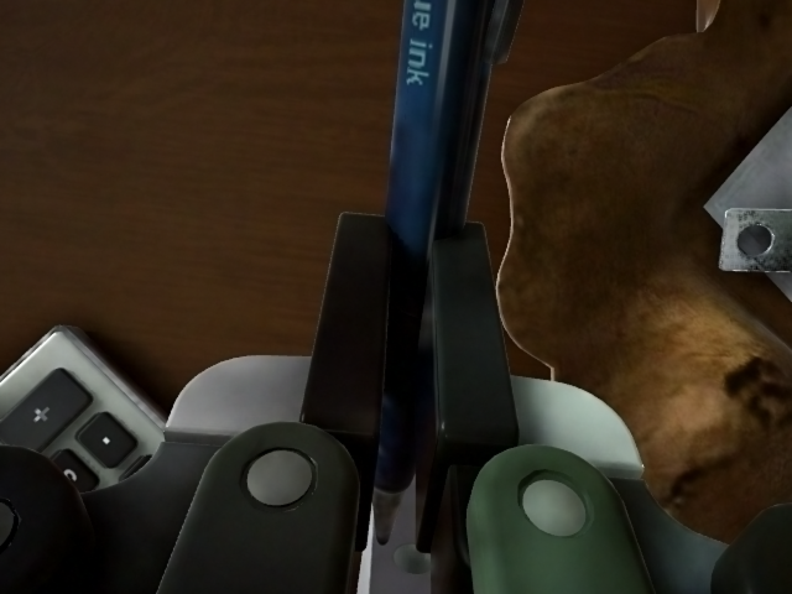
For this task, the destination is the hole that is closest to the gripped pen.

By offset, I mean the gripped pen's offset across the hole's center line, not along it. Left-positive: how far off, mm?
6 mm

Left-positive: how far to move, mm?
-6 mm

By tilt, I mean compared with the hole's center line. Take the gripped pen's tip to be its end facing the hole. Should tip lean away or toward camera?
toward

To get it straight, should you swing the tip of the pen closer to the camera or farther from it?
closer
